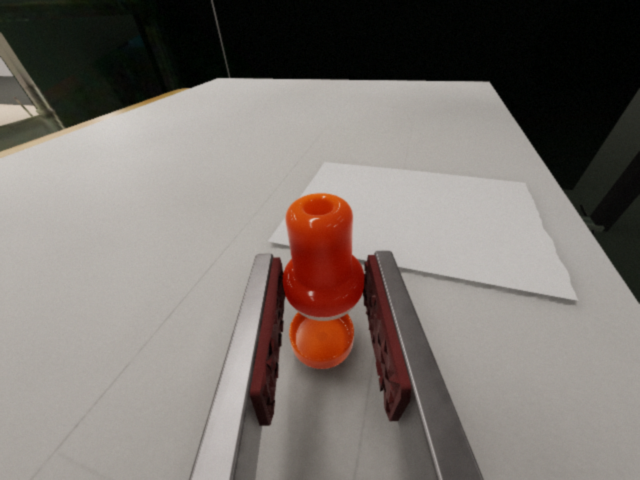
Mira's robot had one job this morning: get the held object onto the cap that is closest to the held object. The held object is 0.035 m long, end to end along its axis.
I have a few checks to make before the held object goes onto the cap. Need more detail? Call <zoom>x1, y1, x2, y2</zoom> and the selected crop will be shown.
<zoom>220, 160, 450, 390</zoom>
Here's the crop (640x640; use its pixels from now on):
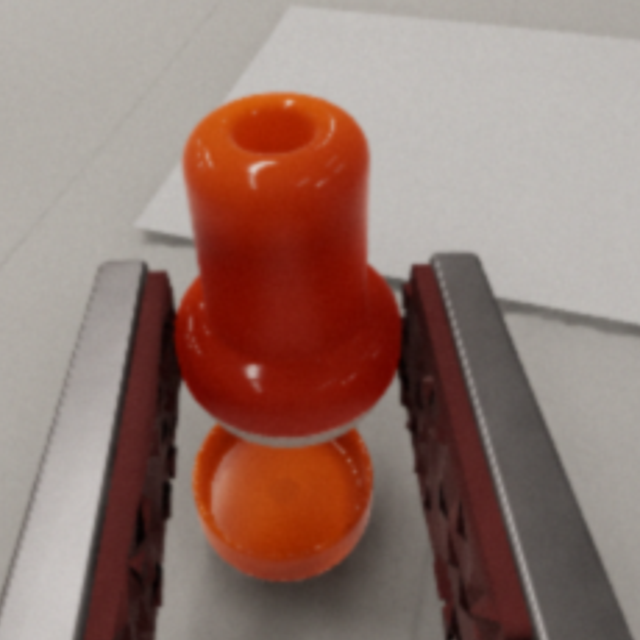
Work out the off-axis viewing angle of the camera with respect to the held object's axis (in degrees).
39
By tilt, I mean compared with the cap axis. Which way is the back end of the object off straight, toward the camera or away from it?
Away from the camera, by 2°.
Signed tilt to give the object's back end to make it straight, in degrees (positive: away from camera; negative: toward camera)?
-2°
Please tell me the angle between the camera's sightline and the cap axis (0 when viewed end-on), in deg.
31
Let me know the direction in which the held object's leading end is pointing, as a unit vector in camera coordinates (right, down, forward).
[0.06, 0.77, 0.63]
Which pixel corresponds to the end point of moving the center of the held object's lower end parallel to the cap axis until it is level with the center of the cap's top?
(296, 467)
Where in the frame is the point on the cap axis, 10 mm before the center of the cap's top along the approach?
(278, 429)
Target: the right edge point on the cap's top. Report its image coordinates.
(372, 463)
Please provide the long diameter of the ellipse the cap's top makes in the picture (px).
182
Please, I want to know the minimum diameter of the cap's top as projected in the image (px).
164
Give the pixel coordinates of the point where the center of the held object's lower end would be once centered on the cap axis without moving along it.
(274, 377)
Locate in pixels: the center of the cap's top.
(282, 469)
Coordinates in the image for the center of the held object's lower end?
(290, 375)
